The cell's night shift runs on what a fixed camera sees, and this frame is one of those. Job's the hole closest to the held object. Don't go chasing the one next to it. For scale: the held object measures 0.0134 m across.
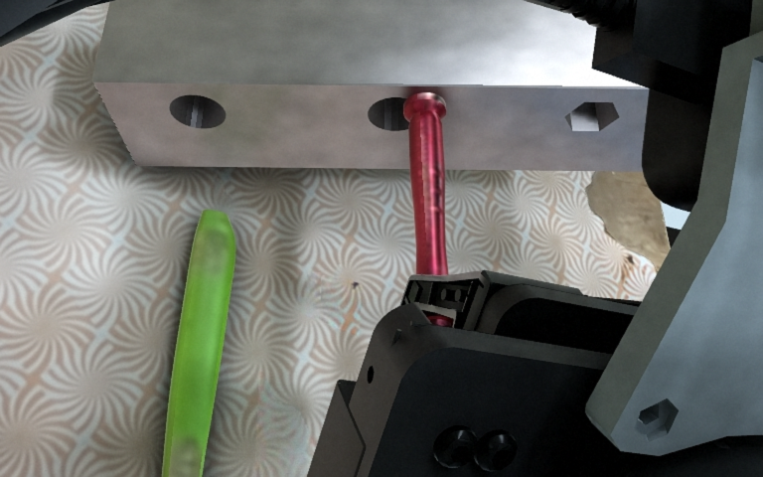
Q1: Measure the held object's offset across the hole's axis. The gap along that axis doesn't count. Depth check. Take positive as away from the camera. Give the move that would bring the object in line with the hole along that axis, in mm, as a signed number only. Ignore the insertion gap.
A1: +6.5
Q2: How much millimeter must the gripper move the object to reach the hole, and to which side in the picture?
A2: 9.4 mm to the left
